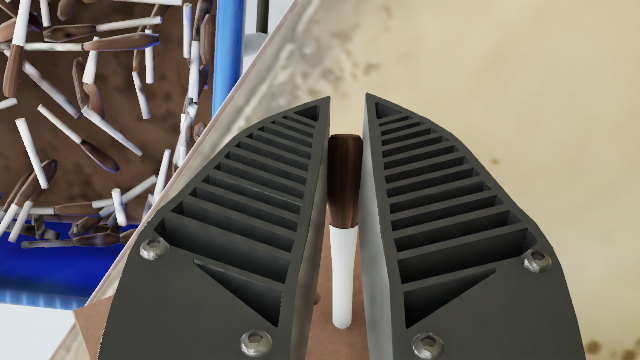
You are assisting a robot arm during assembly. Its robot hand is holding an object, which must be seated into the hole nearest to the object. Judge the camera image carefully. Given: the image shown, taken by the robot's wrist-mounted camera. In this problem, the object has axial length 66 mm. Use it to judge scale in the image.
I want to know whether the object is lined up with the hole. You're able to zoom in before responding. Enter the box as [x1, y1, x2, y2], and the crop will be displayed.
[260, 190, 430, 360]
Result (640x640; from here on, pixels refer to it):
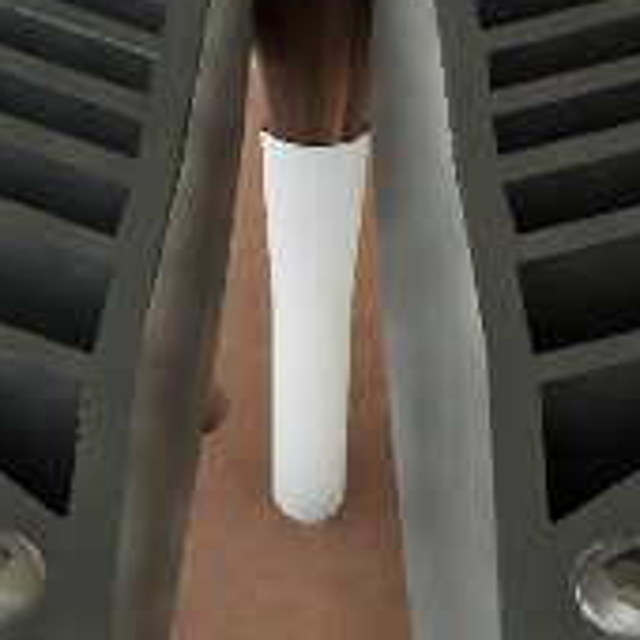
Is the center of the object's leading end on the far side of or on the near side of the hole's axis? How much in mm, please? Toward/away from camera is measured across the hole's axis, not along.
near side, 8.3 mm
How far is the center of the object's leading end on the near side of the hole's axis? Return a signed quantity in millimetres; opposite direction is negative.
8.3
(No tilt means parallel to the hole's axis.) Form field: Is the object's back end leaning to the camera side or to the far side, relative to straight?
The back end leans 7.0° to the camera side.
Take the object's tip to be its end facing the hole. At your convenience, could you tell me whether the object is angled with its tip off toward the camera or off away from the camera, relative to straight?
Away
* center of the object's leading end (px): (308, 492)
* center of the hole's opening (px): (182, 405)
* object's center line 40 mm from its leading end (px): (314, 124)
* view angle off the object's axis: 29.3°
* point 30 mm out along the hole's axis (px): (162, 95)
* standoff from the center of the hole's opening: 1.0 mm
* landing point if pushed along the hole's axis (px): (308, 502)
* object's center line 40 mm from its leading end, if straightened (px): (301, 57)
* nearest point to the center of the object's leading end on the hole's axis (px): (182, 396)
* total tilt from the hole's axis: 7.0°
